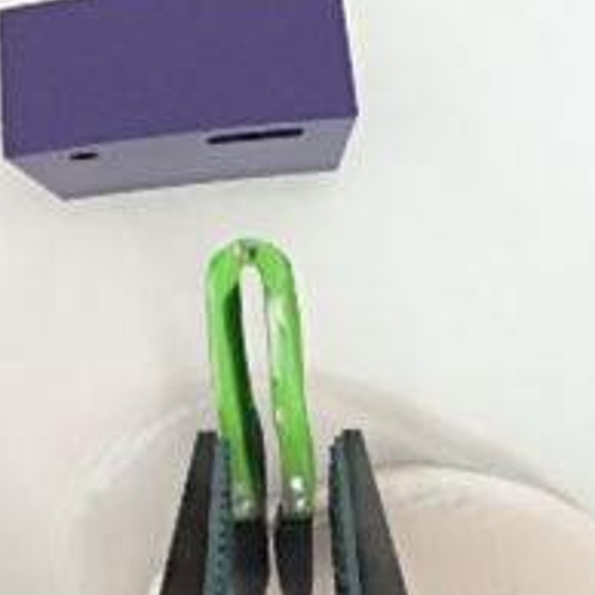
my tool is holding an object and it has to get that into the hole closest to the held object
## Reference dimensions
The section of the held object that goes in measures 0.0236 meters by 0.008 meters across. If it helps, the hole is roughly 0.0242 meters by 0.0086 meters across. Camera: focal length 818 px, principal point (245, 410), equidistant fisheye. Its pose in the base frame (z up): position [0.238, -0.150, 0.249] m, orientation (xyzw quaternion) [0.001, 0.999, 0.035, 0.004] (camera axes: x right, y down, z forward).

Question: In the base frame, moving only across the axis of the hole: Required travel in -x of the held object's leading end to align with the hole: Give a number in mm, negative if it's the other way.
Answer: 5

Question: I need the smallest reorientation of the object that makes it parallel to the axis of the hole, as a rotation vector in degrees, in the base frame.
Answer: [0, 0, 0]

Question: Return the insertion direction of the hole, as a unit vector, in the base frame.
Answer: [0.10, -1.00, 0.00]

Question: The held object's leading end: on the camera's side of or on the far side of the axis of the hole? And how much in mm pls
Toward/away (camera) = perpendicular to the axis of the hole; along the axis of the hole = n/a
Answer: Hard to tell from this view: probably between 5 mm to the camera's side and 7 mm to the far side. I'd look again from closer, or from another side.

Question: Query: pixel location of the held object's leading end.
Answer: (244, 239)

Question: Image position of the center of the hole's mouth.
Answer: (254, 136)

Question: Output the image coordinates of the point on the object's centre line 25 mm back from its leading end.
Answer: (254, 339)

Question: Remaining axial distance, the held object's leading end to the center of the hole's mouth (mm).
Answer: 26 mm

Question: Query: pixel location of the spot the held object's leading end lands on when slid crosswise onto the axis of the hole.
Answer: (265, 236)

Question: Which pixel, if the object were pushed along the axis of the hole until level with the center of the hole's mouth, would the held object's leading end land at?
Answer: (234, 140)

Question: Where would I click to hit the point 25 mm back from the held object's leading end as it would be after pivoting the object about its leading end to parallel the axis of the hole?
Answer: (254, 339)
